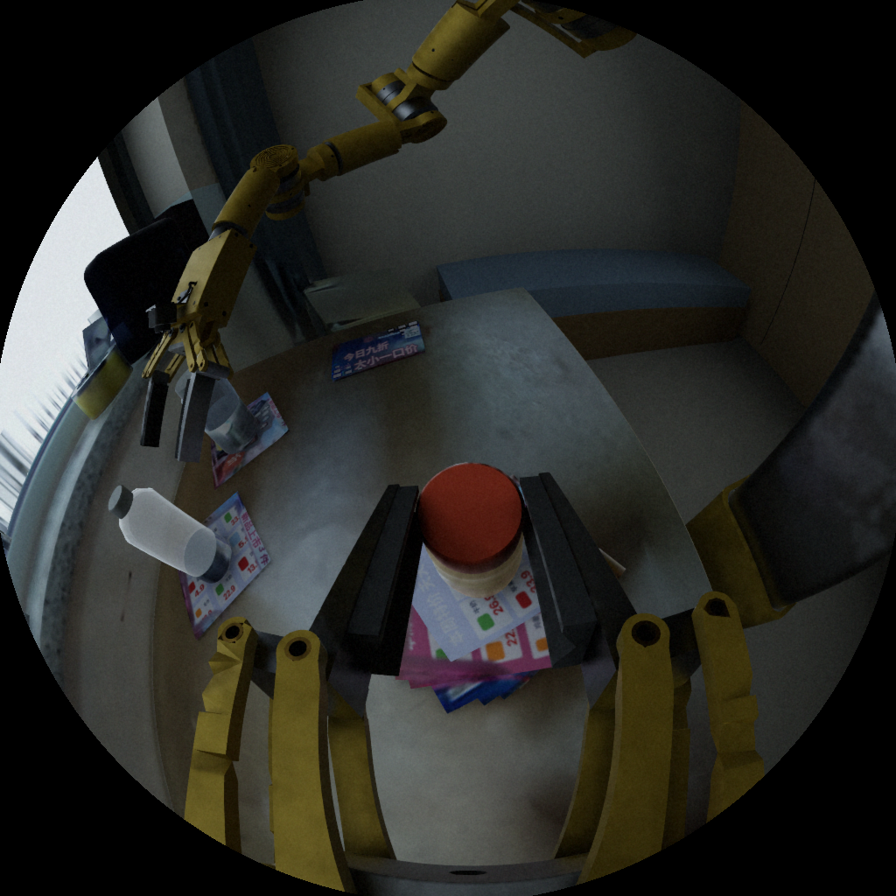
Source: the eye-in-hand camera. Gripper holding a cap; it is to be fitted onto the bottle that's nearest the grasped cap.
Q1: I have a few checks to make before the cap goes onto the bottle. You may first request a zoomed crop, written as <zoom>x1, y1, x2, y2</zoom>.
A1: <zoom>330, 380, 610, 660</zoom>
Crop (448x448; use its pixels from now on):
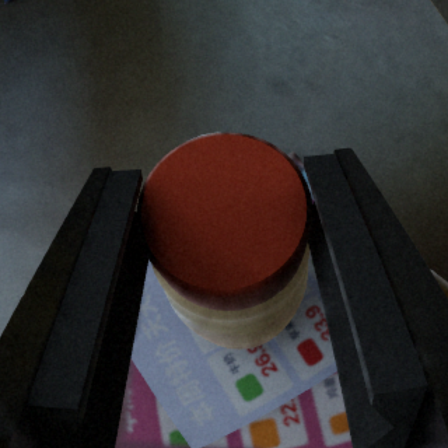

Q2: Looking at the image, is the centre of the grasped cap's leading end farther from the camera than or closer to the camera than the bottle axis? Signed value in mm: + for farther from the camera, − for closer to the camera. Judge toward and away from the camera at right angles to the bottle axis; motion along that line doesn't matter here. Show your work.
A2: Bottom at (228, 234), bottle at (217, 184)
Gap along the axis ≈ 5.6 mm
Pushed straight on, it lands at (230, 242)
Its miss has a component of 58.9 px closer to the camera
Scale that way ≈ 3.28 px/mm
Offset = 58.9 / 3.28 = 18.0 mm
Final answer: -18.0

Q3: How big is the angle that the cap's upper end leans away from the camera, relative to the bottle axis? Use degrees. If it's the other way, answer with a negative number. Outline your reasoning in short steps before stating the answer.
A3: Bottom at (228, 234)
20 mm back along its center line: (223, 207)
If it were straight, that would be at (222, 201)
The difference has a component of 6.1 px closer to the camera
At about 4.04 px/mm, that's 6.1 / 4.04 = 1.5 mm
Its upper end leans asin(1.5 / 20) = 4° that way, so its bottom points farther from the camera
Final answer: -4
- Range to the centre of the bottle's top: 14.3 cm
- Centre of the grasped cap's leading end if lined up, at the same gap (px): (215, 175)
